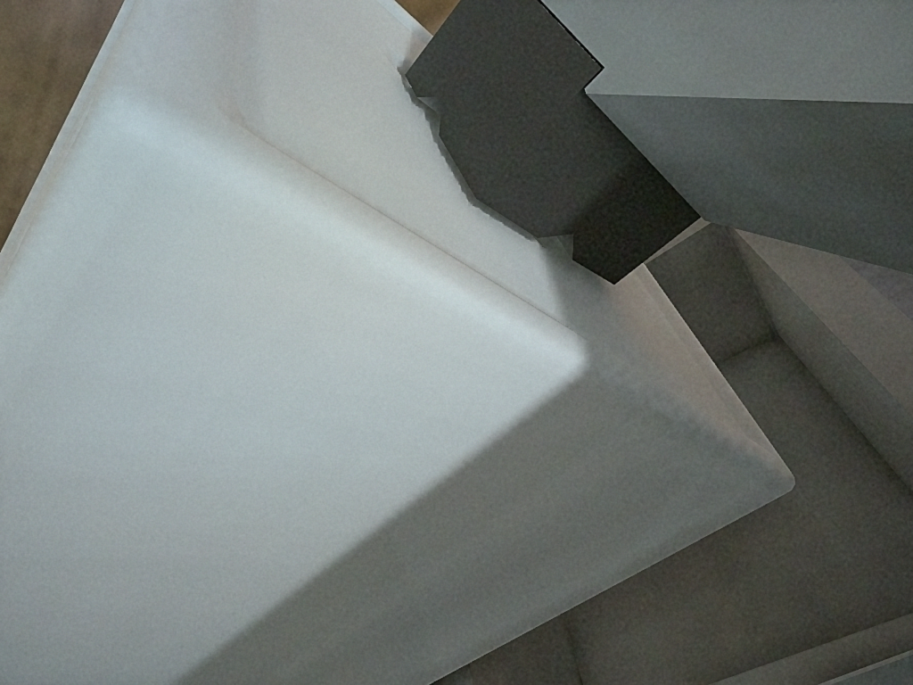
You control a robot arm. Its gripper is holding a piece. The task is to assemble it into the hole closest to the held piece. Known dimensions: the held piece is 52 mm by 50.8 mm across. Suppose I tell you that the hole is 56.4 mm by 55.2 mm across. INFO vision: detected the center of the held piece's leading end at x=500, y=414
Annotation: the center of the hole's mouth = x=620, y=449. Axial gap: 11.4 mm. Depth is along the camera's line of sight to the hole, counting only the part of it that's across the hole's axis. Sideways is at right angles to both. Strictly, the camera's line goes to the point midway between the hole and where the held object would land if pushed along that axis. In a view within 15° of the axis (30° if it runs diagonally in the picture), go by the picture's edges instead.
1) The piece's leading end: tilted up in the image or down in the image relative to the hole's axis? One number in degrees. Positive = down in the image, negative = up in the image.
-12
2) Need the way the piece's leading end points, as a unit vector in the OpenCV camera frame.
[0.70, 0.34, 0.62]
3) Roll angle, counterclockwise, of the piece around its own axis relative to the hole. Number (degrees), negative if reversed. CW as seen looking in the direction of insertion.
0
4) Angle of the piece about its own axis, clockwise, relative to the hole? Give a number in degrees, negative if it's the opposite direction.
0
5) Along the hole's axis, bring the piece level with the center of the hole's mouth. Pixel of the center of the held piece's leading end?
x=543, y=451
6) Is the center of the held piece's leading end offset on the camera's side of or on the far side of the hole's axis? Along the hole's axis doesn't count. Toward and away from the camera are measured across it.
far side
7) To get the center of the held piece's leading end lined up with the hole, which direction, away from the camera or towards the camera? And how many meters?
towards, 0.009 m
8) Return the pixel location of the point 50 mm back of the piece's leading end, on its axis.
x=78, y=245
